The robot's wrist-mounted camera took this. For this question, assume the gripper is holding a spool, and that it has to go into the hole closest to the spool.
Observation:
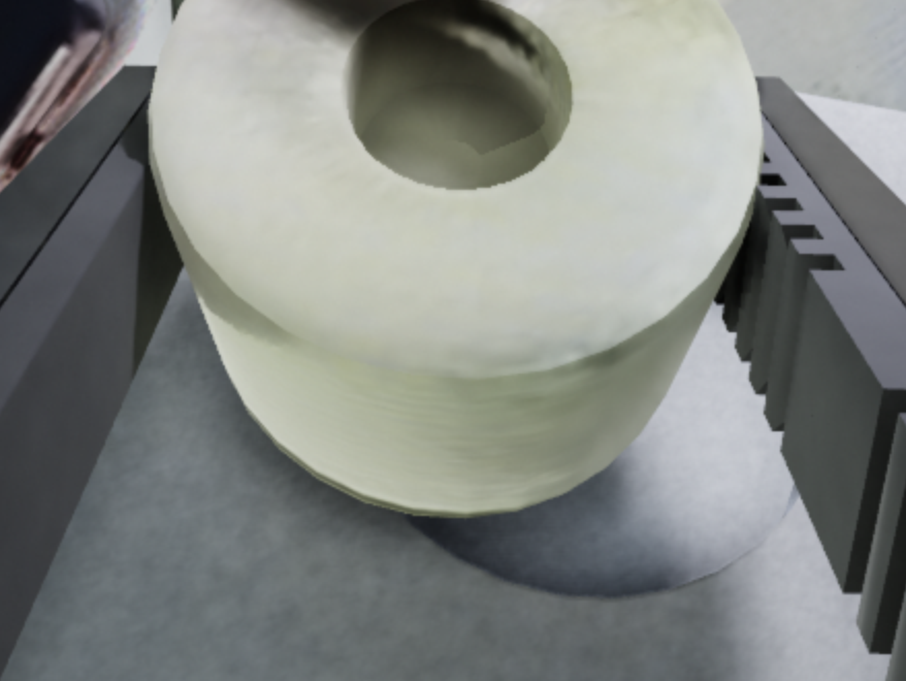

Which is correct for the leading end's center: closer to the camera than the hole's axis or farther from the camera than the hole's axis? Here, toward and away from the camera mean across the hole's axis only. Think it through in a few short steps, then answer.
Leading end at (450, 285), hole at (579, 344)
Gap along the axis ≈ 6.3 mm
Pushed straight in, it lands at (449, 320)
Its miss has a component of 8.1 px farther from the camera
Scale that way ≈ 9.44 px/mm
Offset = 8.1 / 9.44 = 0.9 mm
So: farther

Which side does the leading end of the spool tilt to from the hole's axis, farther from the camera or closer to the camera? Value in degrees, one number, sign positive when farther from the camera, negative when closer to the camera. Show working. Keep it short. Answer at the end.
Leading end at (450, 285)
30 mm back along its center line: (458, 87)
If it were straight, that would be at (456, 57)
The difference has a component of 27.8 px closer to the camera
At about 11.17 px/mm, that's 27.8 / 11.17 = 2.5 mm
Its back end leans asin(2.5 / 30) = 5° that way, so its leading end points farther from the camera
So: 5

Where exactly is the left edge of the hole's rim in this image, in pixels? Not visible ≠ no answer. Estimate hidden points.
(331, 313)

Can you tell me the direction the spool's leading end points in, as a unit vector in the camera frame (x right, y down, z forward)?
[-0.02, 0.50, 0.86]

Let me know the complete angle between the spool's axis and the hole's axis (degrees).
5
